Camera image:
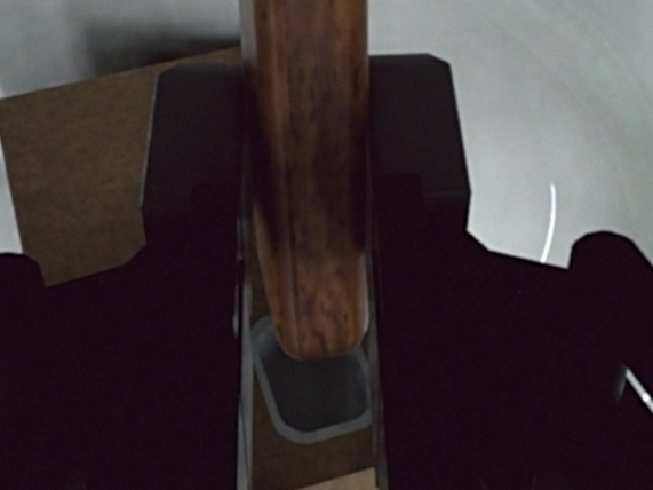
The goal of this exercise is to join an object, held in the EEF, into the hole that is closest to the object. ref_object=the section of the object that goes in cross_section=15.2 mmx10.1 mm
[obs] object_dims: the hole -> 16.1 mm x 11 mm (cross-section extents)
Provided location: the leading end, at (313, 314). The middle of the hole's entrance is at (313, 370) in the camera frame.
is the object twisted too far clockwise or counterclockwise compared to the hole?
clockwise
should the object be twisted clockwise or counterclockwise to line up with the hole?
counterclockwise
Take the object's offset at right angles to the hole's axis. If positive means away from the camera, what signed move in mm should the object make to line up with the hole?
+2.0 mm
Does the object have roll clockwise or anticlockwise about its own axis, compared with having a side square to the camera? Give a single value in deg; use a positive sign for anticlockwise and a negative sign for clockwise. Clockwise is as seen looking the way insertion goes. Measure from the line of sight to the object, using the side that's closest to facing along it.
10
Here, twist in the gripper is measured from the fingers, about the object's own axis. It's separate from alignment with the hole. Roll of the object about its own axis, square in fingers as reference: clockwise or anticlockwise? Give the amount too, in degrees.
Anticlockwise, 10°
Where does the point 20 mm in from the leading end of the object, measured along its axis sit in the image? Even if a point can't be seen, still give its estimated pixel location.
(309, 192)
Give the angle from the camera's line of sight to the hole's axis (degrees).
35°
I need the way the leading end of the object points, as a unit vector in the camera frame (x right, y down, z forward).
[-0.01, 0.69, 0.73]
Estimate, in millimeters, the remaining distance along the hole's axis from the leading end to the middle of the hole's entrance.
13.4 mm
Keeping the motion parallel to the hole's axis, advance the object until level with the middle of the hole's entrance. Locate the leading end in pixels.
(317, 383)
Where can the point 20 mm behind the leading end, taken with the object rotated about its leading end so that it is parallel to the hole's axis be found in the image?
(308, 191)
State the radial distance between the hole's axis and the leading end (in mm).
2.0 mm
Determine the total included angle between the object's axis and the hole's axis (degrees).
1°
